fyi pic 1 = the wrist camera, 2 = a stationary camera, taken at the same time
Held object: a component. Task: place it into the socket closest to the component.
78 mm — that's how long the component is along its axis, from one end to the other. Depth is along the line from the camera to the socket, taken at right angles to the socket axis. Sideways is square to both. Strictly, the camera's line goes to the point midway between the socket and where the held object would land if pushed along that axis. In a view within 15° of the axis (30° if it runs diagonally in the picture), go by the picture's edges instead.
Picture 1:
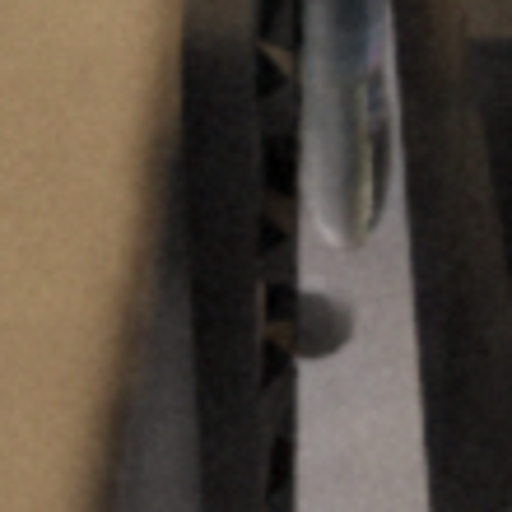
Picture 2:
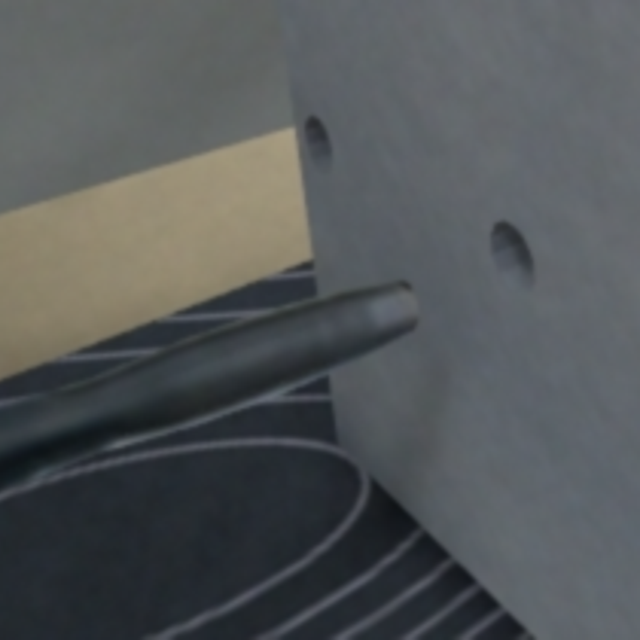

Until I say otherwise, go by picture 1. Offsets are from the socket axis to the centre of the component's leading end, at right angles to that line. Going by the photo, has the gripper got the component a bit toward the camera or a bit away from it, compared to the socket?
A bit away from the camera, 3.0 mm.

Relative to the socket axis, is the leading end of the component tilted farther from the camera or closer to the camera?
Farther

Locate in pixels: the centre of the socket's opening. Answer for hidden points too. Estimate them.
[310, 316]

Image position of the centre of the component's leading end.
[347, 220]

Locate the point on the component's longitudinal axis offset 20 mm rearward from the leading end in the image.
[347, 105]

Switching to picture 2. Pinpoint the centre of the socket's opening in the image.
[512, 258]

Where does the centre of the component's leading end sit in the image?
[404, 305]

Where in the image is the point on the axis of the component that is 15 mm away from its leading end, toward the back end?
[243, 362]

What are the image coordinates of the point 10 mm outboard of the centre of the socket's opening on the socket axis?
[420, 302]

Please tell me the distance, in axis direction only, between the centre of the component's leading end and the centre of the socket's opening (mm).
9.7

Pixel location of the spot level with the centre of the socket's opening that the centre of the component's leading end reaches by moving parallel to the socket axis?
[492, 264]

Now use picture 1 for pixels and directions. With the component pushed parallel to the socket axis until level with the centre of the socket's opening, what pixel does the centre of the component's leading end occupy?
[347, 282]
